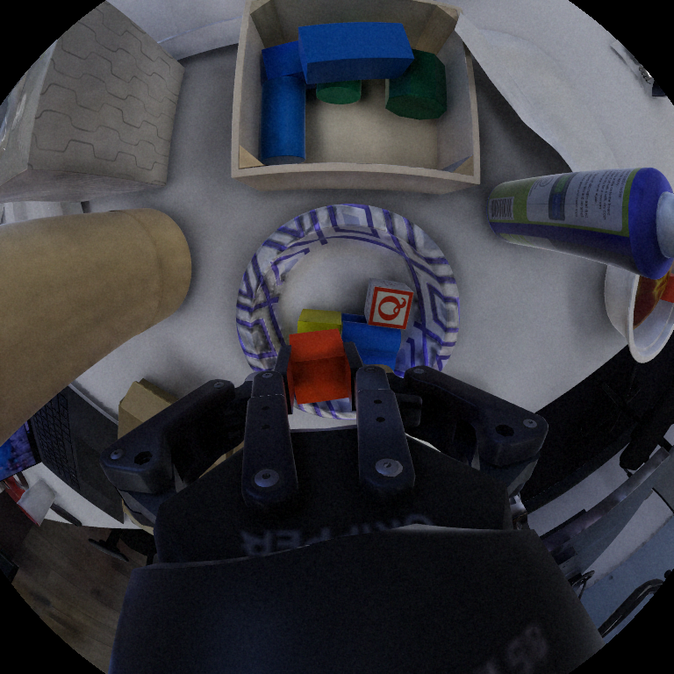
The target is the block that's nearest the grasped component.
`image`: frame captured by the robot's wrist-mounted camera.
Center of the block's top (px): (318, 342)
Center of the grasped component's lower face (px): (315, 351)
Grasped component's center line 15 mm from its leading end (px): (318, 366)
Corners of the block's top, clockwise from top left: (297, 320), (341, 324), (337, 363), (296, 360)
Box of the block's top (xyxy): [296, 320, 341, 363]
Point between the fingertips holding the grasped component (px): (318, 361)
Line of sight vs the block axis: 24°
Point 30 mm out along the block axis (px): (315, 363)
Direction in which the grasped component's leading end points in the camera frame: [-0.16, -0.49, 0.86]
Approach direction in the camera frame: [-0.01, -0.38, 0.92]
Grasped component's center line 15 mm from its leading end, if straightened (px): (314, 363)
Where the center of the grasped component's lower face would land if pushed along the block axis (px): (317, 339)

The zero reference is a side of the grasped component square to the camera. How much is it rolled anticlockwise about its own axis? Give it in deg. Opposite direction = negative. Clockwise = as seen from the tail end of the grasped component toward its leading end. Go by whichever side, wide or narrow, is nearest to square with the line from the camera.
-3

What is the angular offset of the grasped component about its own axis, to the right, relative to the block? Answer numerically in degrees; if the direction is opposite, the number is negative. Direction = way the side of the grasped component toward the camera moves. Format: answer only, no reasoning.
-8

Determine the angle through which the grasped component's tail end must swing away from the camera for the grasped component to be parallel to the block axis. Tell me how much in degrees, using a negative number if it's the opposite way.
-6

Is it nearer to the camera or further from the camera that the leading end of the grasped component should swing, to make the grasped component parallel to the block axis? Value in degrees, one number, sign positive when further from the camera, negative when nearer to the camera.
+6

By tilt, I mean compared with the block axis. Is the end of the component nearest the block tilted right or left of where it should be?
left

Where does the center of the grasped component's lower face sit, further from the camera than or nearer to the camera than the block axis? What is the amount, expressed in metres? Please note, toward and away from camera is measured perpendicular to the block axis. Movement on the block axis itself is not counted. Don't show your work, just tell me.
0.003 m nearer
